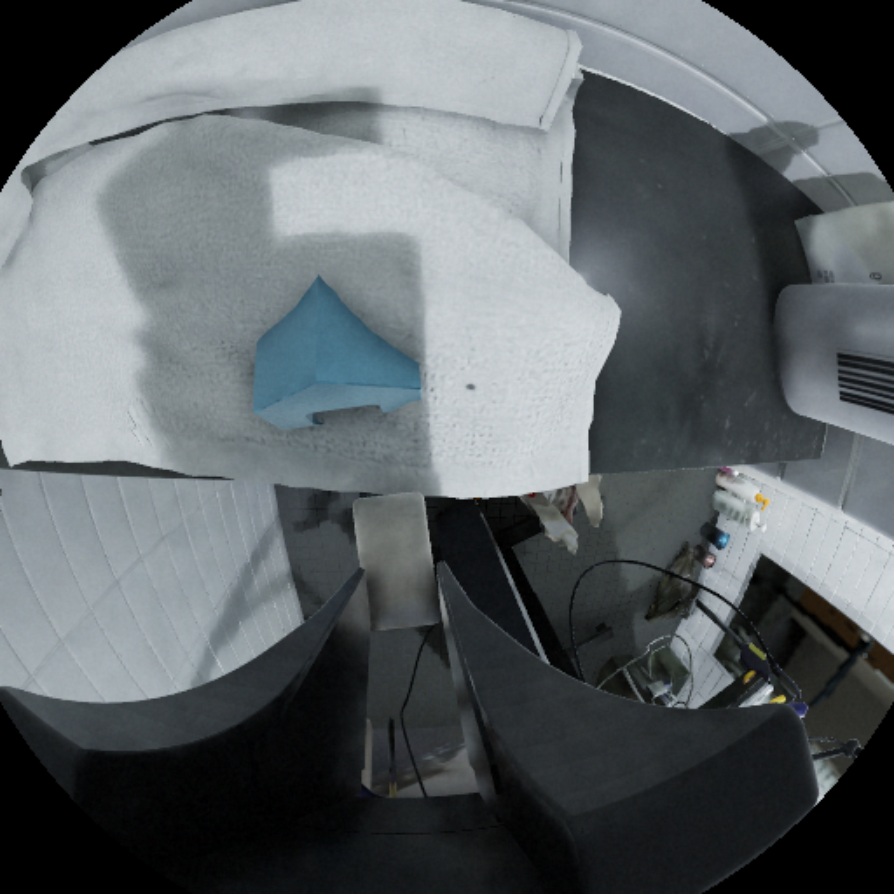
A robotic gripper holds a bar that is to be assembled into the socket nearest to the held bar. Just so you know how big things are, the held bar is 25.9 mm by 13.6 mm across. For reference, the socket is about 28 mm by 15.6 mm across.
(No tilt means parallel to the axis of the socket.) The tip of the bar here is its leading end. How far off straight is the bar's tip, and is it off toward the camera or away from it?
2.8°, away from the camera
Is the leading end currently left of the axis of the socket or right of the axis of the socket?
right
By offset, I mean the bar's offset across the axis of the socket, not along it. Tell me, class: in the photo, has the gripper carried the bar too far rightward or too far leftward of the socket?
It has carried it too far rightward.
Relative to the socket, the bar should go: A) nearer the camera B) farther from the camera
A
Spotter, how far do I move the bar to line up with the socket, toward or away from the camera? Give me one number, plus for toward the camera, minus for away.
+3.9 mm
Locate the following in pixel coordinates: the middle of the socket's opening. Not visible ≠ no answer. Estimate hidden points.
(344, 415)
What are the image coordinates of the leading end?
(388, 495)
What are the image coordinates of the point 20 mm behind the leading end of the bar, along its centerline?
(395, 550)
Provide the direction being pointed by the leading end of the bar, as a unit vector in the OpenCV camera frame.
[-0.15, -0.96, 0.22]
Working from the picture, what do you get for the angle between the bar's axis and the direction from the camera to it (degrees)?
83.7
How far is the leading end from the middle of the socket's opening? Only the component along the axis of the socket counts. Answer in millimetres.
30.4 mm
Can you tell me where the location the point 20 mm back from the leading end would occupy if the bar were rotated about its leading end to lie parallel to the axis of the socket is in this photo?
(394, 550)
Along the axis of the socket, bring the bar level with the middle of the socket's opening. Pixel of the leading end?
(380, 415)
